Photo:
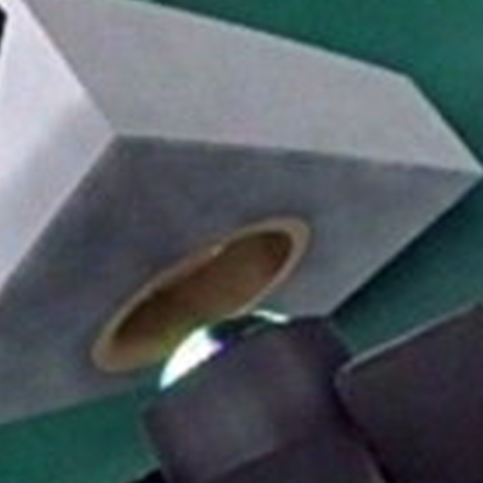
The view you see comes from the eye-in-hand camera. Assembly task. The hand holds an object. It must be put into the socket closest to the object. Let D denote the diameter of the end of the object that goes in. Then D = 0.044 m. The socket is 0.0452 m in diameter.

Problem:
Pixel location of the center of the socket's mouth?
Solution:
(203, 299)
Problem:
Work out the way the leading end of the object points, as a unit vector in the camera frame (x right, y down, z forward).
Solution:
[-0.44, -0.85, 0.28]
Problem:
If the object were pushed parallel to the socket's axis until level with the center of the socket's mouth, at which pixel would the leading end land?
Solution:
(192, 301)
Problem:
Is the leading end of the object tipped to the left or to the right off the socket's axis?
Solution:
right
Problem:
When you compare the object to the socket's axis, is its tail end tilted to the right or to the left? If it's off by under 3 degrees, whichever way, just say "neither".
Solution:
left
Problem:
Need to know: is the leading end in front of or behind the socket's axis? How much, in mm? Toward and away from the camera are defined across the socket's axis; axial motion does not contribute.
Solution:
Hard to tell from this view: somewhere between 8 mm in front and 3 mm behind. A closer look or another angle would help.
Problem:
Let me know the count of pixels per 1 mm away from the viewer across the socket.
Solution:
1.5
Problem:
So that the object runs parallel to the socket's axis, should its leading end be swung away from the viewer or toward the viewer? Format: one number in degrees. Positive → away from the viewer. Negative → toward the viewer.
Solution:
-1.3
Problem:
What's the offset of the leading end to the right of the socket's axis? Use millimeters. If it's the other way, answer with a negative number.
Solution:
-2
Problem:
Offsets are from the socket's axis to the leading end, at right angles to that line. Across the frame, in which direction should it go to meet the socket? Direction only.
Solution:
right
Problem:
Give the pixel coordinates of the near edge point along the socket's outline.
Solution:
(183, 267)
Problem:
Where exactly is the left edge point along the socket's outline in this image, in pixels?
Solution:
(113, 358)
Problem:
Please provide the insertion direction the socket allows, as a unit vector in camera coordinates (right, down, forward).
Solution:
[-0.51, -0.82, 0.27]
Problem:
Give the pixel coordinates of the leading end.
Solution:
(211, 329)
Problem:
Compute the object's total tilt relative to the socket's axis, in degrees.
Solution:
4.1
